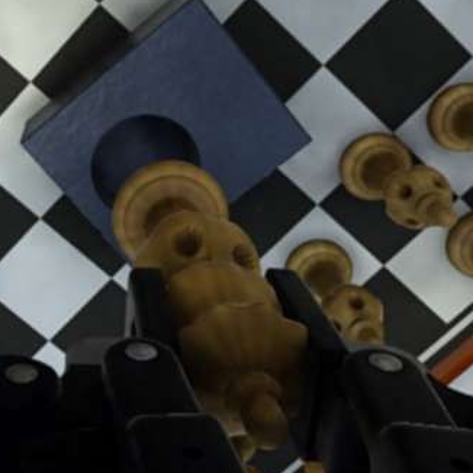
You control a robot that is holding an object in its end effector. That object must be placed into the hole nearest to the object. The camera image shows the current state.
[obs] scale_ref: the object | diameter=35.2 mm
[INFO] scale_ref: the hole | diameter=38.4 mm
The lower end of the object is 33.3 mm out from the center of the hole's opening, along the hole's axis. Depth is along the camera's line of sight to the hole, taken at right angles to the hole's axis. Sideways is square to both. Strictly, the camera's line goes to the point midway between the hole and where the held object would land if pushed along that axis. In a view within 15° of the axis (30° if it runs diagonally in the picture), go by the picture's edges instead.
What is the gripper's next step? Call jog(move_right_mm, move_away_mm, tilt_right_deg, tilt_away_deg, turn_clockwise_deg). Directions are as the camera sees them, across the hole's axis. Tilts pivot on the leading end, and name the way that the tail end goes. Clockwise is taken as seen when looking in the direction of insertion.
jog(-1.9, -6.7, 0, 1, 0)
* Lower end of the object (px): (168, 214)
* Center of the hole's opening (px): (145, 168)
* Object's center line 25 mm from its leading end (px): (179, 241)
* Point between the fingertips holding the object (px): (207, 308)
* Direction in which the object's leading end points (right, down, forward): [0.03, -0.26, 0.96]
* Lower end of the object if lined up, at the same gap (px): (155, 197)
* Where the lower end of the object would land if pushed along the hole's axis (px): (157, 184)
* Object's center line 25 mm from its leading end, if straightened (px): (179, 243)
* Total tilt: 1°
